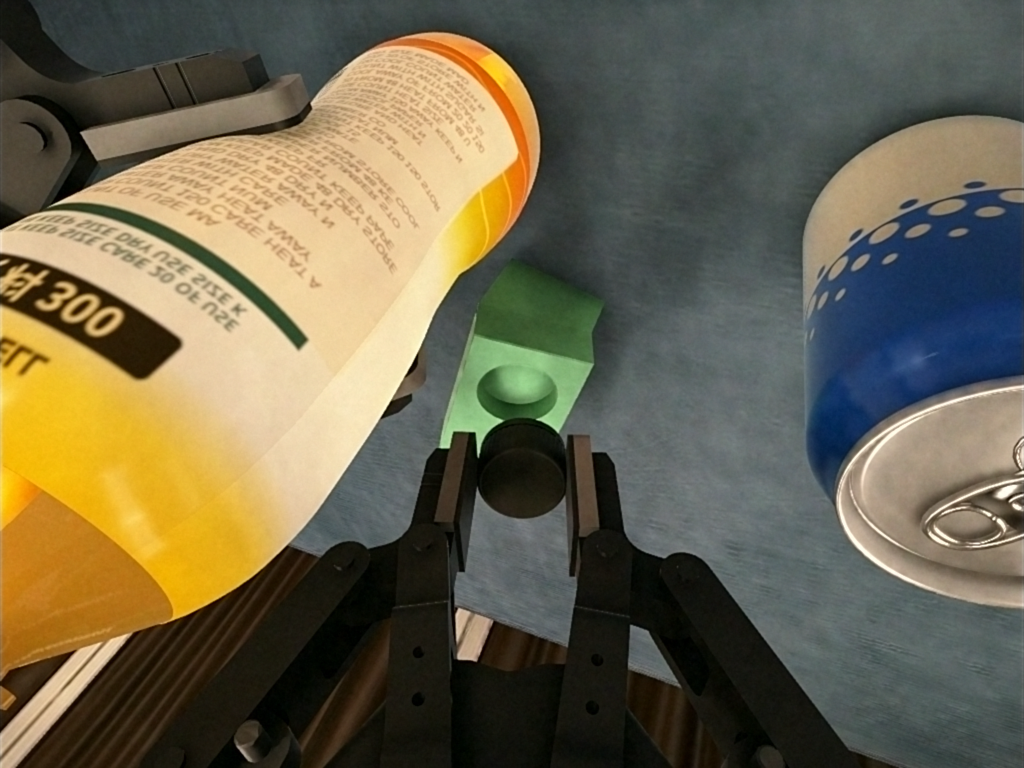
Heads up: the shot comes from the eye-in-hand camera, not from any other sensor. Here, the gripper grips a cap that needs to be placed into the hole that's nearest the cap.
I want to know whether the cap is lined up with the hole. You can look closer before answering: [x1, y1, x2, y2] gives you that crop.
[390, 280, 660, 550]
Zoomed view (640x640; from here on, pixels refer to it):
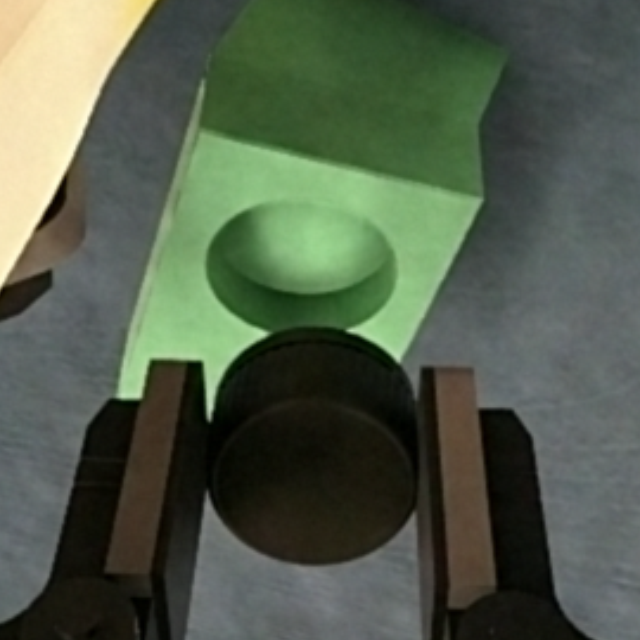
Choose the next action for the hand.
Swing the cap's rear end 15° further from the camera, pivoting on its leading end. Move the cap 3.3 mm to the left and 1.7 mm further from the camera. Then push it straight in.
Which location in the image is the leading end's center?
(314, 411)
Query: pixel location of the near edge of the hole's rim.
(304, 198)
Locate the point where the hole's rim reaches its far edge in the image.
(297, 337)
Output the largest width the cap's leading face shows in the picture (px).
203
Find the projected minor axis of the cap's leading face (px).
166
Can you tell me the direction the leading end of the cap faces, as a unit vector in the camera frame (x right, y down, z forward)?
[0.02, -0.47, 0.88]
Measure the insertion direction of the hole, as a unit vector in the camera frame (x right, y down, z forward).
[0.05, -0.68, 0.73]
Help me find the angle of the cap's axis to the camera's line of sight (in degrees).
35
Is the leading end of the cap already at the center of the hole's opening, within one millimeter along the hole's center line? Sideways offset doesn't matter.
No
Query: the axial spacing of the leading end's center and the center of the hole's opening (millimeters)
30.2
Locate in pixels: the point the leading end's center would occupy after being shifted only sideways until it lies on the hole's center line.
(291, 418)
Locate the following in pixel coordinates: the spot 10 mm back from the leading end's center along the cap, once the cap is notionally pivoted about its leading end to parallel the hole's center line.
(312, 468)
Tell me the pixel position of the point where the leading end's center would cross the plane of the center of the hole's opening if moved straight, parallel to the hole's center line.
(322, 264)
